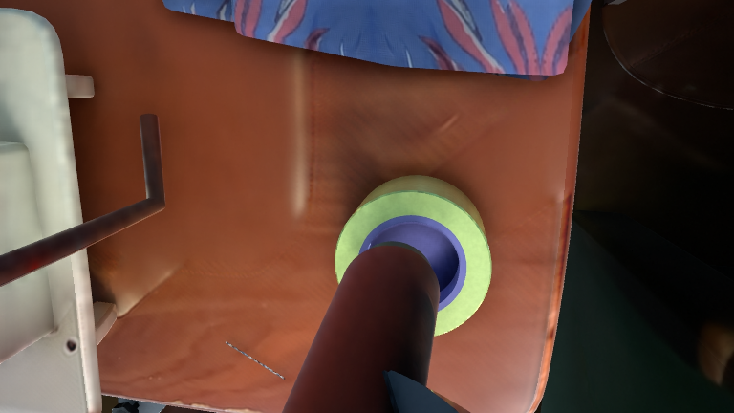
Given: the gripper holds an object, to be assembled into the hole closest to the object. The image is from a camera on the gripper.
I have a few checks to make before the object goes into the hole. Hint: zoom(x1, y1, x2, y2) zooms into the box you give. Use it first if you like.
zoom(200, 93, 520, 413)
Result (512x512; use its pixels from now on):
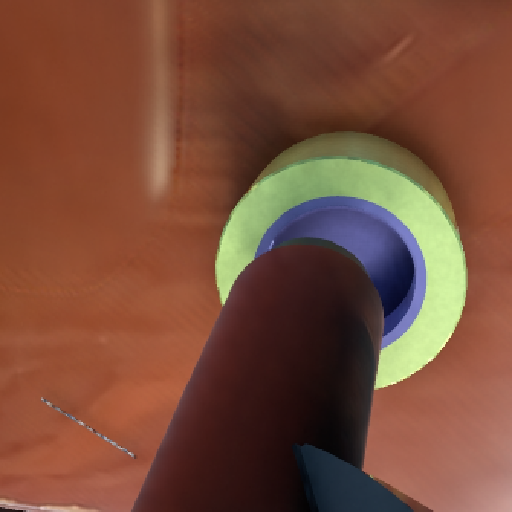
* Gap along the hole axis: 1.2 cm
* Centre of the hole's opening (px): (337,279)
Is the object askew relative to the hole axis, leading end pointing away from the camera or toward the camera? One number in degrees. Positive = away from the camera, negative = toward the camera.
+1
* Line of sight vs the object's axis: 22 deg
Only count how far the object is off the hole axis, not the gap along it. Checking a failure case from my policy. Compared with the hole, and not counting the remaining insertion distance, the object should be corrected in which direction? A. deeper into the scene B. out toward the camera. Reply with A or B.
B
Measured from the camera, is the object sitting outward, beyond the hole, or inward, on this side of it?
Outward
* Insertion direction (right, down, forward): [0.17, -0.24, 0.96]
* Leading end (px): (310,299)
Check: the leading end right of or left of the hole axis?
Left
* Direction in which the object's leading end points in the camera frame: [0.17, -0.21, 0.96]
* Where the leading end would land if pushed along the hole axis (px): (315,281)
